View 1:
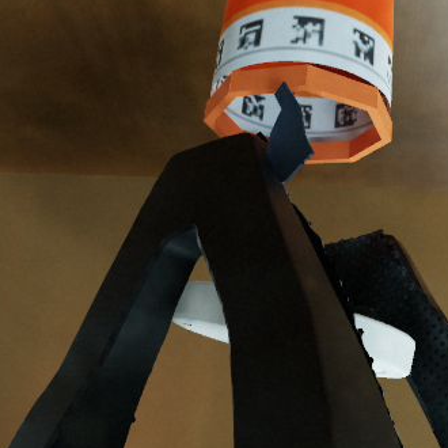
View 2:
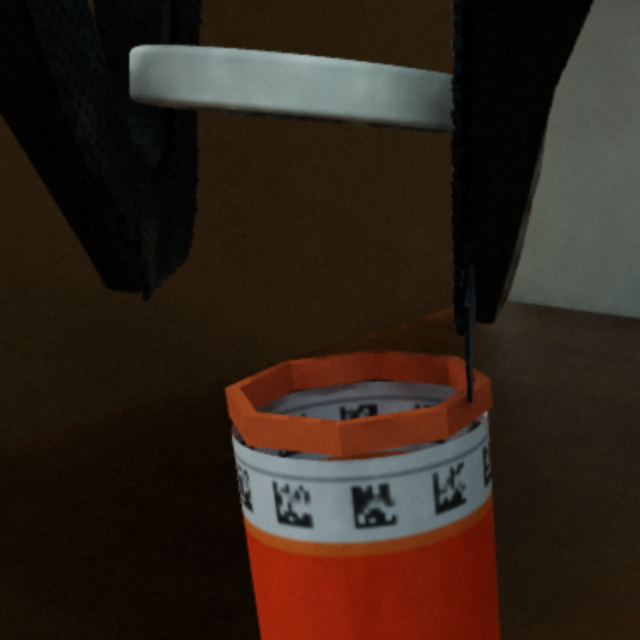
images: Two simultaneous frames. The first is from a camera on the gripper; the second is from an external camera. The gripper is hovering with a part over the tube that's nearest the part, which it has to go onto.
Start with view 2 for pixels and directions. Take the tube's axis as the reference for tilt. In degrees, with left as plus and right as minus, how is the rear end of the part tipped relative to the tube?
-6.9°
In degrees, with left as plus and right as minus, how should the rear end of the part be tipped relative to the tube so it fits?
+6.9°
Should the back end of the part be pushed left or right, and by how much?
Left, 6.9°
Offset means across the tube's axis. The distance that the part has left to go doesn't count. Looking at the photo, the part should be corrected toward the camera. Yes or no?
No
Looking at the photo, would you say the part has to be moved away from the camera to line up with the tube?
Yes
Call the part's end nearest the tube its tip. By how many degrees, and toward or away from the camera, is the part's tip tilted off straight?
5.3 degrees, toward the camera.
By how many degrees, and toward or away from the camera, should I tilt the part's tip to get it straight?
5.3 degrees, away from the camera.
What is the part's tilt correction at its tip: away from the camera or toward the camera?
The tip needs 5.3° away from the camera.
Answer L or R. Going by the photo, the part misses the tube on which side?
L
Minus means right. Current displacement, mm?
1.8 mm
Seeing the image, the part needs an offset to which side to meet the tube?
The right
